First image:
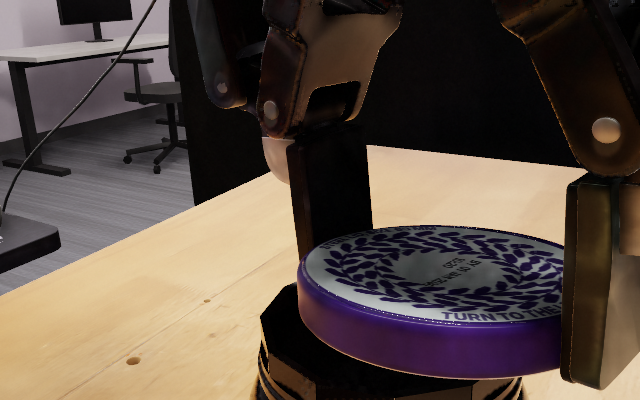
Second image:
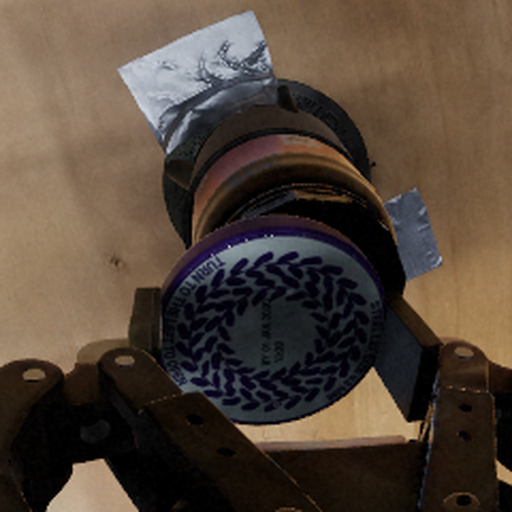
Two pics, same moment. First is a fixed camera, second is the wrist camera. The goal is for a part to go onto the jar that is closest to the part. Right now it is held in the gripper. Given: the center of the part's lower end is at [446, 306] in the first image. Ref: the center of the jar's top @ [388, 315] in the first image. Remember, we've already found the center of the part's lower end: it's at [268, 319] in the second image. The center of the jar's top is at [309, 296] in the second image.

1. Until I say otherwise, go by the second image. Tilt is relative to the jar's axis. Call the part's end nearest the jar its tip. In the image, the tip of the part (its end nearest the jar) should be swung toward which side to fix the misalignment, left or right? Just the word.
right

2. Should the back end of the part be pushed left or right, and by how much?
Left, 2.0°

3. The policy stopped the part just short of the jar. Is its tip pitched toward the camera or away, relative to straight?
Its tip is pitched toward the camera.

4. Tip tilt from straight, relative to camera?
6.0° toward the camera.

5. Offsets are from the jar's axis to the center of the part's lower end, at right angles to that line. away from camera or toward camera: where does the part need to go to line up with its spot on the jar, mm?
toward camera, 1.3 mm

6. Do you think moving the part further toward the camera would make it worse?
No
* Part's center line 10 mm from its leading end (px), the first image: [447, 263]
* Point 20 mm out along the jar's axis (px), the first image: [388, 236]
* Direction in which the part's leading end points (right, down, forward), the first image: [0.02, 0.97, 0.22]
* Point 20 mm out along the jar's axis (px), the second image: [320, 328]
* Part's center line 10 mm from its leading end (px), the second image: [274, 339]
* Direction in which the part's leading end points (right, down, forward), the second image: [-0.01, -0.45, 0.89]
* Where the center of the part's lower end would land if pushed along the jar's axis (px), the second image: [267, 312]
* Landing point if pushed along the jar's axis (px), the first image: [445, 324]

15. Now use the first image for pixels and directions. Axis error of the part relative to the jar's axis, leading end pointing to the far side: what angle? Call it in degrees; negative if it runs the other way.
-6.3
